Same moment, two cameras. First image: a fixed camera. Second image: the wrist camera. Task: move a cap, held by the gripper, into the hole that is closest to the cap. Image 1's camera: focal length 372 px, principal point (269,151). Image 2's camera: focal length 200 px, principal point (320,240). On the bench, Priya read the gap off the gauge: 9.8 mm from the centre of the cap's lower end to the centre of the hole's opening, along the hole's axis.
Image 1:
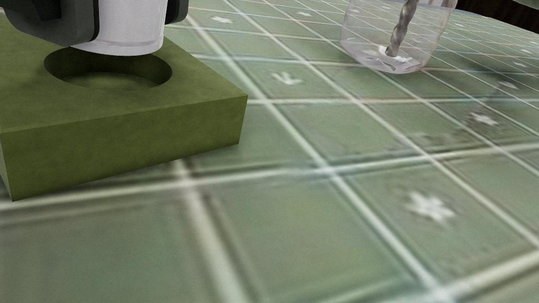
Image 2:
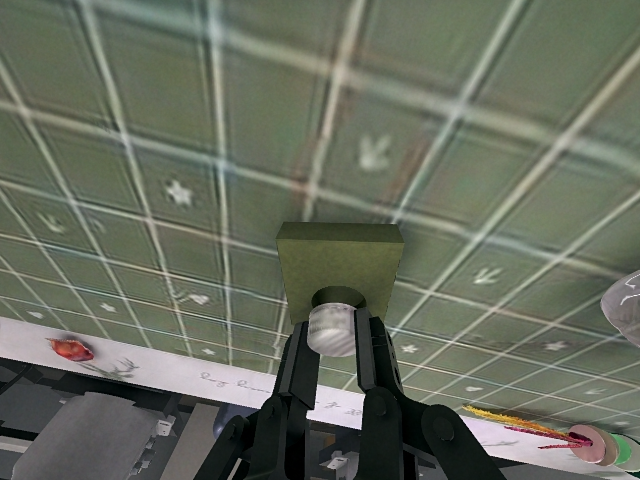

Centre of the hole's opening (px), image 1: (111,65)
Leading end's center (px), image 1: (105,32)
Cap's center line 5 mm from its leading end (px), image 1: (106,15)
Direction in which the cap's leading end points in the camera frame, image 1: [-0.27, 0.81, 0.52]
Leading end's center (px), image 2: (335,317)
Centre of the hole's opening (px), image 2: (338,304)
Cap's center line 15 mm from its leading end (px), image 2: (335,343)
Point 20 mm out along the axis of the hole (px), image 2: (337,334)
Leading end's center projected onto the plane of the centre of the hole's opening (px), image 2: (335,304)
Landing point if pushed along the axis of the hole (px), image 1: (106,65)
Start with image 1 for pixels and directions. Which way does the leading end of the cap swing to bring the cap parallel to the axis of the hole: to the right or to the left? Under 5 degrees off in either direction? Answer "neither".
neither
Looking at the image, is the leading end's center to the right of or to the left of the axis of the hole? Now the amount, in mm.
Left, 2 mm
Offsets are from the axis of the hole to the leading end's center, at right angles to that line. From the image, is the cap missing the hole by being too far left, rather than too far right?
Yes
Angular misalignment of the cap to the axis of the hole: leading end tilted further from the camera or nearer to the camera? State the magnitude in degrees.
Further, 2.2 degrees
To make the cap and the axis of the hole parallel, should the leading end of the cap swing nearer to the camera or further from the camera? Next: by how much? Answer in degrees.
Nearer, 2.2 degrees
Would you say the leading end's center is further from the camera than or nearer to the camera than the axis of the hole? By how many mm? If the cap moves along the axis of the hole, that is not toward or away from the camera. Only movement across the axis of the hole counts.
Nearer, 1 mm
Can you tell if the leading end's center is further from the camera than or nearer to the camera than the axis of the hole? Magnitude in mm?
Nearer, 1 mm
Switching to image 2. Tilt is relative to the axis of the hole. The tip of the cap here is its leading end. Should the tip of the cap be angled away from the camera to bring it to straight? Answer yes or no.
yes
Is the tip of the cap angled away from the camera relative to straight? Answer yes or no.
no
